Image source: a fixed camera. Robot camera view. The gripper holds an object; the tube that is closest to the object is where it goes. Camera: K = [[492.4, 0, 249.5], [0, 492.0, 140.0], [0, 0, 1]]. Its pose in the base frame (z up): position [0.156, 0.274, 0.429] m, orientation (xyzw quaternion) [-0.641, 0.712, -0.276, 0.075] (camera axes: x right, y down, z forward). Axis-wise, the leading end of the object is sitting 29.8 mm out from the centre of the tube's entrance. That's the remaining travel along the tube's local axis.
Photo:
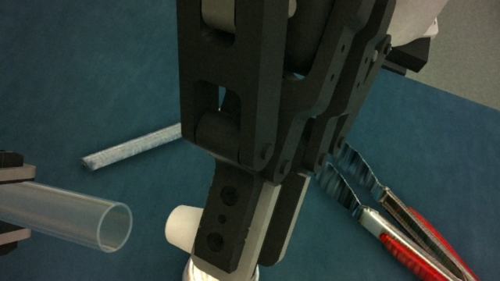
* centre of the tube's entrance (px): (116, 227)
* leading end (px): (176, 223)
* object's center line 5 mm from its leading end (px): (186, 227)
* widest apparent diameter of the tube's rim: 46 px
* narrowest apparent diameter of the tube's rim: 28 px
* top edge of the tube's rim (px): (123, 206)
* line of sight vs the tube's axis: 51.2°
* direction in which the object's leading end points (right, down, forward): [-0.88, -0.20, 0.43]
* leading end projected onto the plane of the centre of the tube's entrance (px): (116, 208)

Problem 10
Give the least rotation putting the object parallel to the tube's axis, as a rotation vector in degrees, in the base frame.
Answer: [-2, 3, 3]

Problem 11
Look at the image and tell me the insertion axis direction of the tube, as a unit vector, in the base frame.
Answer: [0.46, 0.71, -0.53]

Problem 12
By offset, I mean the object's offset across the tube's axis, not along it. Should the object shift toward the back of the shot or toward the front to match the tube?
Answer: Toward the back

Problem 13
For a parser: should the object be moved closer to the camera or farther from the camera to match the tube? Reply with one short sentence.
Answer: It should be moved farther from the camera.

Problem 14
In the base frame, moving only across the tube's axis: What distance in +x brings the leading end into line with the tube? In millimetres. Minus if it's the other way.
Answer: -6.4

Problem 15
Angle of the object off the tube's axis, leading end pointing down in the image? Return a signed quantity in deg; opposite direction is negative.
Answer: -4.1
